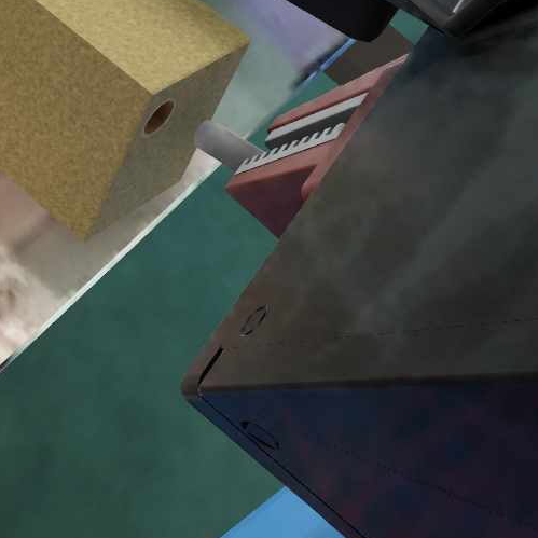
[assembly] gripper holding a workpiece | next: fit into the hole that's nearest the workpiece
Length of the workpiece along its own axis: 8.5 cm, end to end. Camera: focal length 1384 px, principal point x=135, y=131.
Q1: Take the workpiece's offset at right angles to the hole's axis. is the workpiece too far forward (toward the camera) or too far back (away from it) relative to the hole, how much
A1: too far back, 7 mm
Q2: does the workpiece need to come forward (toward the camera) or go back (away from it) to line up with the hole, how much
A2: forward, 7 mm
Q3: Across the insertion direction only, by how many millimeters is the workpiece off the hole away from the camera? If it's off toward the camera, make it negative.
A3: +7 mm
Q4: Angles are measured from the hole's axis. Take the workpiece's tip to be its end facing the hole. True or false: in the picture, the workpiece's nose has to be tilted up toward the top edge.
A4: True
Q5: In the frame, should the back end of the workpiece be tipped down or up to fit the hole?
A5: down
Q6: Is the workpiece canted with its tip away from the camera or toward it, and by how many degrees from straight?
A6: Tip toward the camera, 6°
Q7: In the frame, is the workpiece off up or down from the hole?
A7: up
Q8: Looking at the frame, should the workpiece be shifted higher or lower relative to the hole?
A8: Lower
